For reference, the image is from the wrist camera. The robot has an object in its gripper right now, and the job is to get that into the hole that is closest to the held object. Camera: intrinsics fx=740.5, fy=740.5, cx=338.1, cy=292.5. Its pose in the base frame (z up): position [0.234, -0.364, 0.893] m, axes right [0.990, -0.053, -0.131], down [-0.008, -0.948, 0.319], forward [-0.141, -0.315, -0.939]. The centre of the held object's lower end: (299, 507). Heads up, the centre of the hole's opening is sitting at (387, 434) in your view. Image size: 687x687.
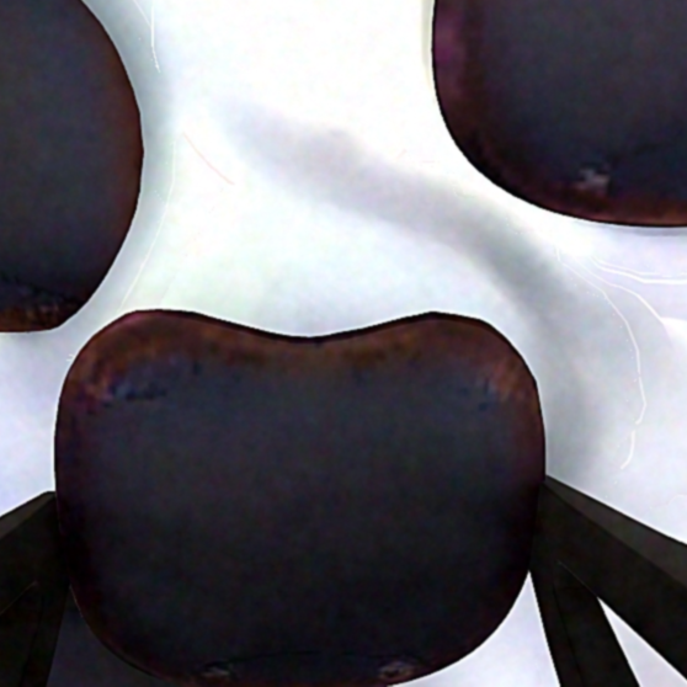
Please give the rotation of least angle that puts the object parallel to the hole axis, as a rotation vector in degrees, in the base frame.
[-5, -10, 0]

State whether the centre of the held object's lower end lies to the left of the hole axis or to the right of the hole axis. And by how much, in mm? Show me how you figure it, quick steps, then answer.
Leading end at (299, 507), hole at (387, 434)
Gap along the axis ≈ 26.4 mm
Pushed straight in, it lands at (323, 428)
Its miss has a component of 63.5 px to the left
Scale that way ≈ 5.12 px/mm
Offset = 63.5 / 5.12 = 12.4 mm
So: left, 12.4 mm

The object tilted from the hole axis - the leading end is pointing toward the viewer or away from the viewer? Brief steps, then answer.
Leading end at (299, 507)
10 mm back along its center line: (299, 551)
If it were straight, that would be at (287, 546)
The difference has a component of 2.6 px away from the viewer
At about 5.45 px/mm, that's 2.6 / 5.45 = 0.5 mm
Its back end leans asin(0.5 / 10) = 3° that way, so its leading end points toward the viewer
So: toward

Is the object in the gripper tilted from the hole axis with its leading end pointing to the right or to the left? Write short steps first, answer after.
Leading end at (299, 507)
10 mm back along its center line: (299, 551)
If it were straight, that would be at (287, 546)
The difference has a component of 12.5 px to the right
At about 6.63 px/mm, that's 12.5 / 6.63 = 1.9 mm
Its back end leans asin(1.9 / 10) = 11° that way, so its leading end points to the left
So: left

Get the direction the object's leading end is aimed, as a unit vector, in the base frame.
[-0.17, 0.09, -0.98]

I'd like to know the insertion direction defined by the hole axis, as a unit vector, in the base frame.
[0.00, 0.00, -1.00]
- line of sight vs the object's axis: 40 degrees
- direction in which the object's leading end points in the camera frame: [-0.05, -0.40, 0.92]
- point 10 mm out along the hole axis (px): (383, 462)
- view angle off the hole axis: 30 degrees
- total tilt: 11 degrees
